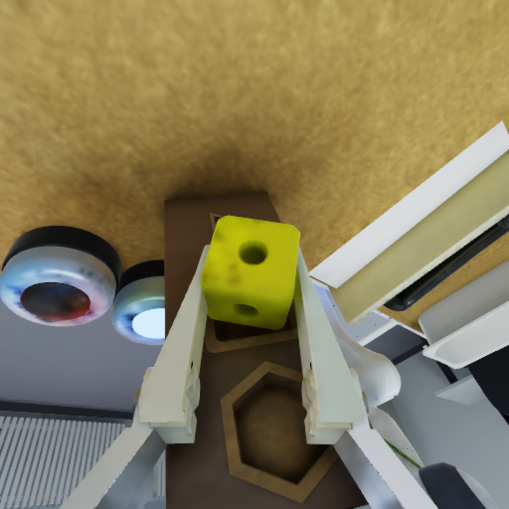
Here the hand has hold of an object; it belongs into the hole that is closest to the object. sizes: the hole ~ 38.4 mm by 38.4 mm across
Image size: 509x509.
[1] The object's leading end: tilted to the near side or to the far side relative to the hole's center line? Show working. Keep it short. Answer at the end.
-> Leading end at [250, 292]
30 mm back along its center line: [252, 258]
If it were straight, that would be at [253, 245]
The difference has a component of 11.2 px to the near side
At about 1.7 px/mm, that's 11.2 / 1.7 = 6.6 mm
Its rear end leans asin(6.6 / 30) = 13° that way, so its leading end points to the far side
=> far side

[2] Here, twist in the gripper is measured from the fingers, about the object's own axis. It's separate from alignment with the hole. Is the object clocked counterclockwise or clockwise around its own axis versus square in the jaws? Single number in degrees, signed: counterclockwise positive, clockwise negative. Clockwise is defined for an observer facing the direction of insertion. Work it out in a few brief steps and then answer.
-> Across its leading end, its midline runs from [215, 286] to [286, 297]
Square in the fingers, that would run from [215, 291] to [286, 292]
So it's rolled about 9° clockwise
=> -9

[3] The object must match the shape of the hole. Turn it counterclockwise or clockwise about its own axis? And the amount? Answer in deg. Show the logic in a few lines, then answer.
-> Across its leading end, its midline runs from [215, 286] to [286, 297]
Matched to the hole, that would run from [215, 298] to [285, 286]
So it's rolled about 21° clockwise
=> counterclockwise, 21°

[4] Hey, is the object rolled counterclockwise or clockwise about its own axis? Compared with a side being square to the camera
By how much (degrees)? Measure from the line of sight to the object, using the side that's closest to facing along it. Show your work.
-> Across its leading end, its midline runs from [215, 286] to [286, 297]
Square to the camera, that would run from [215, 290] to [286, 293]
So it's rolled about 7° clockwise
=> clockwise, 7°
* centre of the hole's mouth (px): [250, 301]
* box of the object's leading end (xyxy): [207, 257, 289, 332]
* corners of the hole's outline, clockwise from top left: [207, 277], [277, 268], [299, 328], [216, 342]
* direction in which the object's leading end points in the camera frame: [-0.03, 0.55, 0.83]
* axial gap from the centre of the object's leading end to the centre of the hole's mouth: 6.9 mm
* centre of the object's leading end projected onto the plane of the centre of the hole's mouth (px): [250, 301]
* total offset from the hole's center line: 0.3 mm
